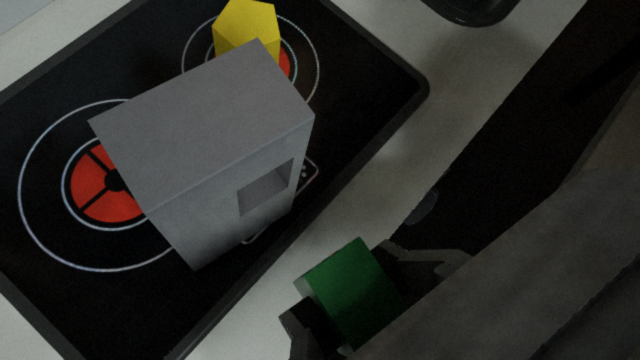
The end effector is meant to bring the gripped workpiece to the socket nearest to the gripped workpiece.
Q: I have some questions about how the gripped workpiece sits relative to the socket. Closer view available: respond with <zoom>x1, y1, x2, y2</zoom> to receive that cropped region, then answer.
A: <zoom>180, 60, 480, 360</zoom>
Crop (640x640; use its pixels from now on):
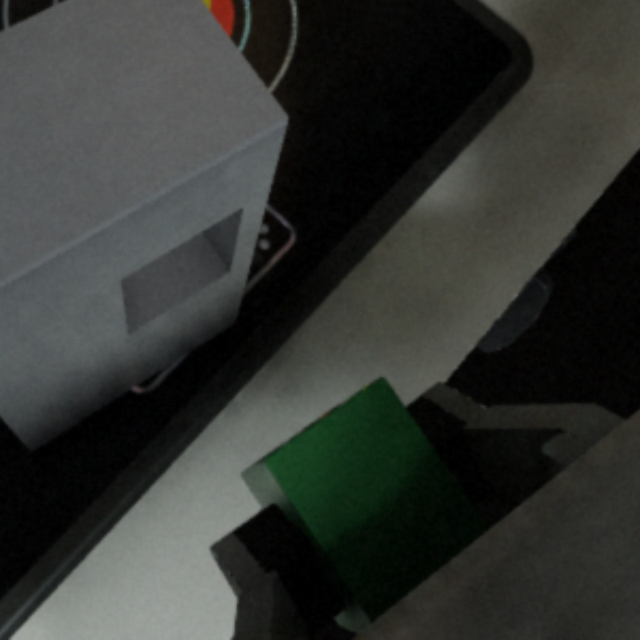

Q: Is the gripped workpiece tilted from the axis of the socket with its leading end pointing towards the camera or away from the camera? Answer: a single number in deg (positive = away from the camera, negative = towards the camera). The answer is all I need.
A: -4

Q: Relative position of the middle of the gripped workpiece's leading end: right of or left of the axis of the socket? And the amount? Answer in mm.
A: 3.2 mm right

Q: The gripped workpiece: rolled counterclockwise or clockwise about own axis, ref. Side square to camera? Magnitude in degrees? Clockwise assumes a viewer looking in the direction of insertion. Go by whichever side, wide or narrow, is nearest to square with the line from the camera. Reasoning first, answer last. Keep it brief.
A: Across its leading end, its midline runs from [249, 467] to [359, 390]
Square to the camera, that would run from [249, 467] to [361, 389]
So it's rolled about 11° clockwise
Final answer: 11 degrees clockwise
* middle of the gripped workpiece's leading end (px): [305, 428]
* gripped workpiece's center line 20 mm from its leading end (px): [365, 516]
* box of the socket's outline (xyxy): [120, 206, 243, 335]
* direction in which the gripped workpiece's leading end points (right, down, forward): [-0.57, -0.81, 0.14]
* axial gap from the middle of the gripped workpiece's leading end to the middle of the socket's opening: 39.9 mm
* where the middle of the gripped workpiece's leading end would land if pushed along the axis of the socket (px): [191, 262]
